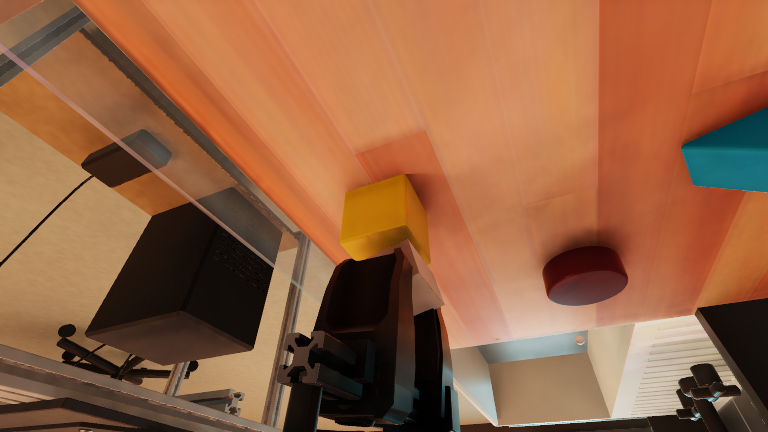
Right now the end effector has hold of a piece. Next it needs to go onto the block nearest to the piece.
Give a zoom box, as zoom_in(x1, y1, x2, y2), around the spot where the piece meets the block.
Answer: zoom_in(290, 160, 470, 340)
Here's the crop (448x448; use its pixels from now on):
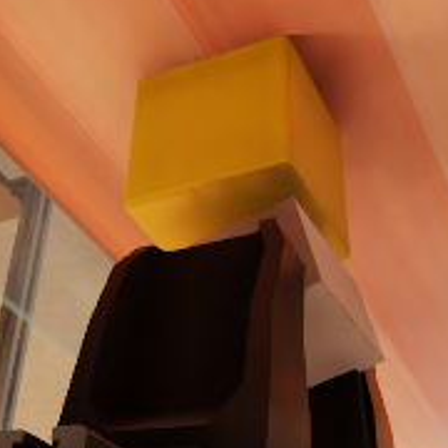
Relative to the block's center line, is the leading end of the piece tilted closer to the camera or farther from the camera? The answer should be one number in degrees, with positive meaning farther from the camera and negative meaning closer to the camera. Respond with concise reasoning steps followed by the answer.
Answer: Leading end at [243, 281]
10 mm back along its center line: [258, 337]
If it were straight, that would be at [243, 339]
The difference has a component of 1.1 px closer to the camera
At about 3.25 px/mm, that's 1.1 / 3.25 = 0.3 mm
Its tail end leans asin(0.3 / 10) = 2° that way, so its leading end points farther from the camera
Answer: +2
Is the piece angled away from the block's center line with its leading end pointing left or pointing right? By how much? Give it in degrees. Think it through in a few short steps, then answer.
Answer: Leading end at [243, 281]
10 mm back along its center line: [258, 337]
If it were straight, that would be at [243, 339]
The difference has a component of 15.6 px right
At about 6.76 px/mm, that's 15.6 / 6.76 = 2.3 mm
Its tail end leans asin(2.3 / 10) = 13° that way, so its leading end points left
Answer: left, 13 degrees
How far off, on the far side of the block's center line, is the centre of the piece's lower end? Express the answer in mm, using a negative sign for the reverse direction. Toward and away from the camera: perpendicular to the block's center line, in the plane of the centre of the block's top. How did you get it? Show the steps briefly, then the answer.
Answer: Leading end at [243, 281], block at [240, 235]
Gap along the axis ≈ 10.7 mm
Pushed straight on, it lands at [244, 224]
Its miss has a component of 10.8 px closer to the camera
Scale that way ≈ 3.49 px/mm
Offset = 10.8 / 3.49 = 3.1 mm
Answer: -3.1
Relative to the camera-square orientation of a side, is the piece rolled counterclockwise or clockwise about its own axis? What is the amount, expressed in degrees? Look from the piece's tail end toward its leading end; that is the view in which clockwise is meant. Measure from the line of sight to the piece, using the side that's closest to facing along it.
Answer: counterclockwise, 16 degrees
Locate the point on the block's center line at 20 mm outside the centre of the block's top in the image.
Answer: [239, 345]
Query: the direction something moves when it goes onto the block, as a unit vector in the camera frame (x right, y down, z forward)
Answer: [0.01, -0.76, 0.65]
